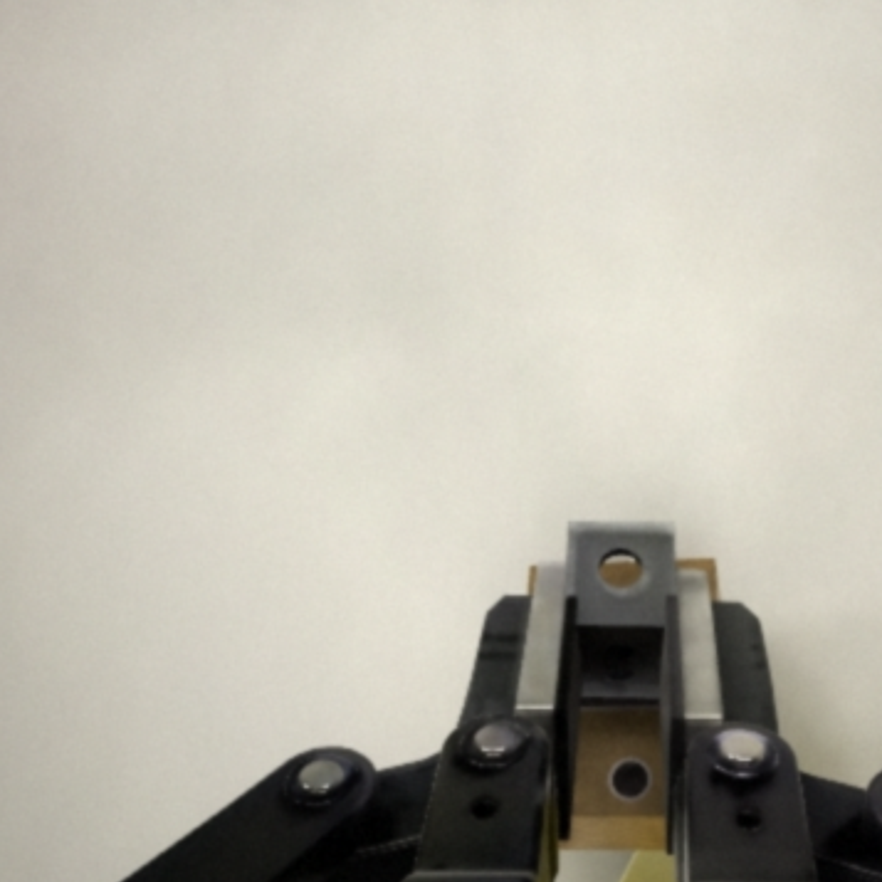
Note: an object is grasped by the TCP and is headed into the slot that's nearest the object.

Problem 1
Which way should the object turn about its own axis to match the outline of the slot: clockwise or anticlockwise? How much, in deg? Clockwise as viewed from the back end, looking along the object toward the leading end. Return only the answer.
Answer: 1° clockwise
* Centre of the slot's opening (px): (632, 689)
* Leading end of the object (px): (620, 688)
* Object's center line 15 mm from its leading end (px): (620, 649)
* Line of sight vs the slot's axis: 23°
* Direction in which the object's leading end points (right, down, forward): [0.04, 0.55, 0.83]
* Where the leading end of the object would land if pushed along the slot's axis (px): (622, 694)
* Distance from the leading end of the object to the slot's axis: 1.8 mm
